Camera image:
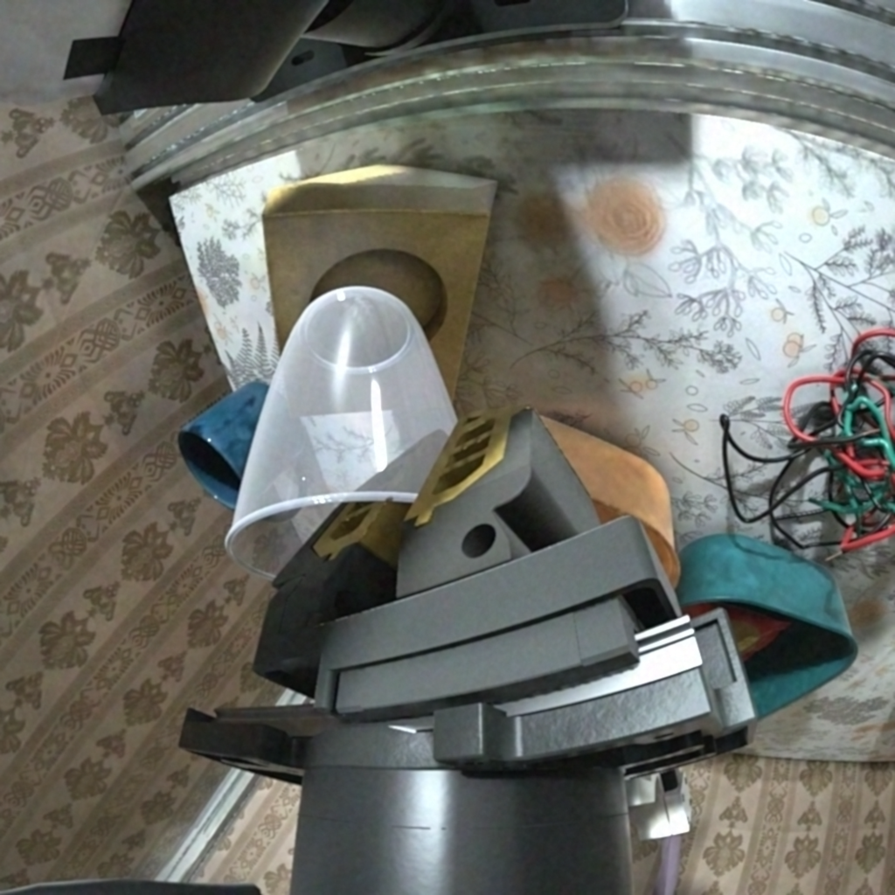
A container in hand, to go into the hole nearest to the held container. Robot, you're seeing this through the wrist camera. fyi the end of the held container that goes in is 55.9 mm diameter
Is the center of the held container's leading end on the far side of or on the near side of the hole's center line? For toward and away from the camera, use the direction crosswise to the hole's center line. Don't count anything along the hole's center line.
far side
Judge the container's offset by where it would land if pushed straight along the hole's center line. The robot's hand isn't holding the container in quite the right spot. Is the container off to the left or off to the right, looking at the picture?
It's off to the left.
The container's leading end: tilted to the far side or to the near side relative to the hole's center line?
near side
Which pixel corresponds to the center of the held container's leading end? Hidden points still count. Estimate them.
[357, 331]
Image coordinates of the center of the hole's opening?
[378, 311]
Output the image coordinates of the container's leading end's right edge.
[416, 326]
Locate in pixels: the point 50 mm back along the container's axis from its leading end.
[357, 430]
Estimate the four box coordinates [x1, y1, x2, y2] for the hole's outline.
[308, 248, 447, 363]
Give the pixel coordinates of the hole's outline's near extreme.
[372, 249]
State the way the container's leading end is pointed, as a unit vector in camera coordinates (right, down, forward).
[-0.13, -0.85, 0.52]
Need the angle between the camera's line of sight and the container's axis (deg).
43 degrees
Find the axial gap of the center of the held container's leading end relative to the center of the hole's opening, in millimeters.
4 mm
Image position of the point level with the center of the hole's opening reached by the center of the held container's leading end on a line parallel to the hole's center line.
[356, 325]
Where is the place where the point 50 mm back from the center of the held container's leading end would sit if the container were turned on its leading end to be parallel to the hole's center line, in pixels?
[366, 420]
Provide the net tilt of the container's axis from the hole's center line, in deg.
7 degrees
